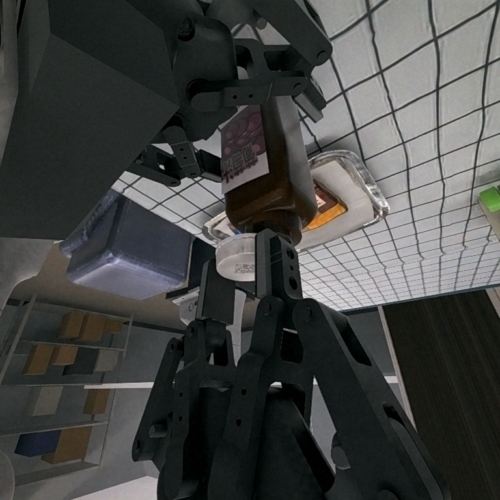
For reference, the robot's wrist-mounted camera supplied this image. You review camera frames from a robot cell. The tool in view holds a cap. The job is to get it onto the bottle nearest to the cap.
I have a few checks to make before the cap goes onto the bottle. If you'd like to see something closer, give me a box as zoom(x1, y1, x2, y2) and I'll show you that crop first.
zoom(150, 160, 300, 310)
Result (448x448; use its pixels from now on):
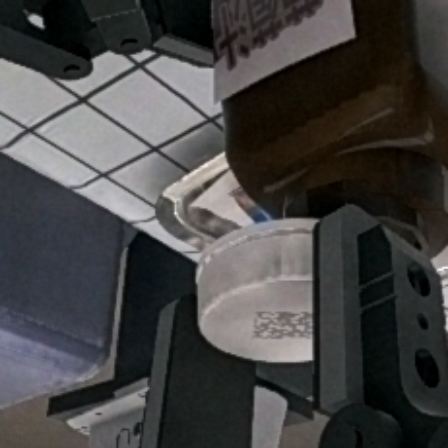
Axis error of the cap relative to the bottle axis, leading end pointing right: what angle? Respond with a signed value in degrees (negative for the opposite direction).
-2
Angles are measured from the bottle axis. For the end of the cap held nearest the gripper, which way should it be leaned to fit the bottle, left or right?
left
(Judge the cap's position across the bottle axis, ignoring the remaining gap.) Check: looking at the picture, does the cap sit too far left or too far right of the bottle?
Too far left
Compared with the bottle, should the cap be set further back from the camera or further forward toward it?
Further back
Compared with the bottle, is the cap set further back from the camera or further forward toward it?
Further forward
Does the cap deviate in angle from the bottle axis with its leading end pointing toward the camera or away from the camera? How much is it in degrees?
Away, 1 degree
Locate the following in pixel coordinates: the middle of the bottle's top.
[354, 254]
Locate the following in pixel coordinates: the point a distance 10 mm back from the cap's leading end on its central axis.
[294, 313]
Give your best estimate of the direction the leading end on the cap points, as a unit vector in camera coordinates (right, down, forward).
[-0.05, -0.87, 0.49]
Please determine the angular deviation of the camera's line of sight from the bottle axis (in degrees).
60 degrees
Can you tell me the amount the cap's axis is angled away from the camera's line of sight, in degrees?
61 degrees
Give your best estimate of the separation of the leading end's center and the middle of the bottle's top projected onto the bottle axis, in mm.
10 mm
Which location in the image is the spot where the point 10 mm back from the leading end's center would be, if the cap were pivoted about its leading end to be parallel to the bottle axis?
[292, 314]
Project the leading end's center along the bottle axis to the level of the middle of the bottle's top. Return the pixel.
[291, 228]
